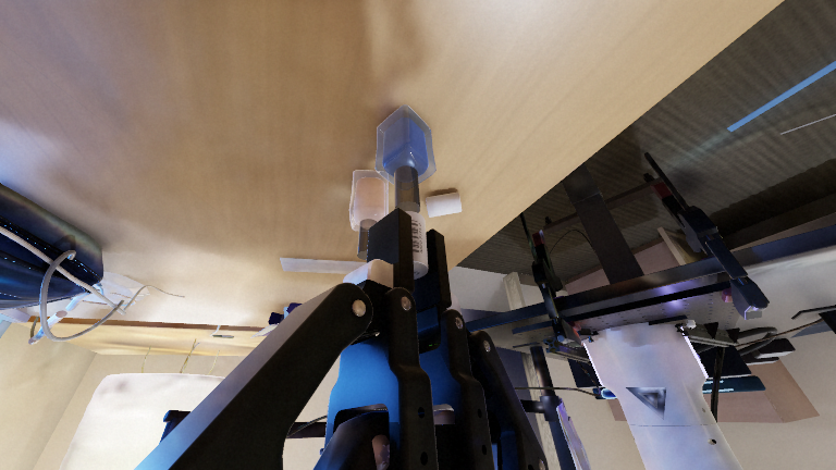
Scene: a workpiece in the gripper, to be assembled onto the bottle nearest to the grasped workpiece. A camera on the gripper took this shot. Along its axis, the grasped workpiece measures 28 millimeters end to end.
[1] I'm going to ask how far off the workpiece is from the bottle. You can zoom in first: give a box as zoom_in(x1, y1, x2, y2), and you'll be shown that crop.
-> zoom_in(350, 170, 460, 280)
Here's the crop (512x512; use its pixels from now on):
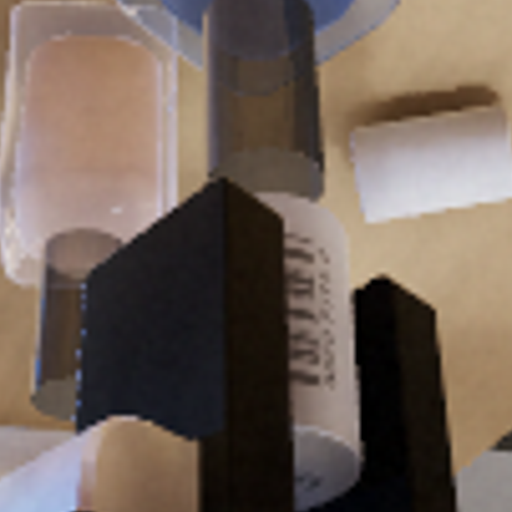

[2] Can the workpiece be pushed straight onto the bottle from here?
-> No. Swing the workpiece's back end 3.9 deg away from the viewer, pivoting on its leading end. Then slide it straight on.

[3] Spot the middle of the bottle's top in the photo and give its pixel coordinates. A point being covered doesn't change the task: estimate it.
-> (265, 186)

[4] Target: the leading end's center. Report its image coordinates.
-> (266, 245)

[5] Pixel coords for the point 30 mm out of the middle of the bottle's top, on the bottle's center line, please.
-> (276, 432)

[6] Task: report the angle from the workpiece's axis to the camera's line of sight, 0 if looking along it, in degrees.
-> 50.8

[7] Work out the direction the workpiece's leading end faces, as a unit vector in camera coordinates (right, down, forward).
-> [-0.05, -0.80, 0.59]

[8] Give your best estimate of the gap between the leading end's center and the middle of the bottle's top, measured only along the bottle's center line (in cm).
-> 0.8

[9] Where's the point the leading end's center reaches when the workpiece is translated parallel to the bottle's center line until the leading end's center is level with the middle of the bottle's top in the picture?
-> (264, 187)

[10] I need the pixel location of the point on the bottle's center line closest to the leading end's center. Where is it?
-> (268, 244)
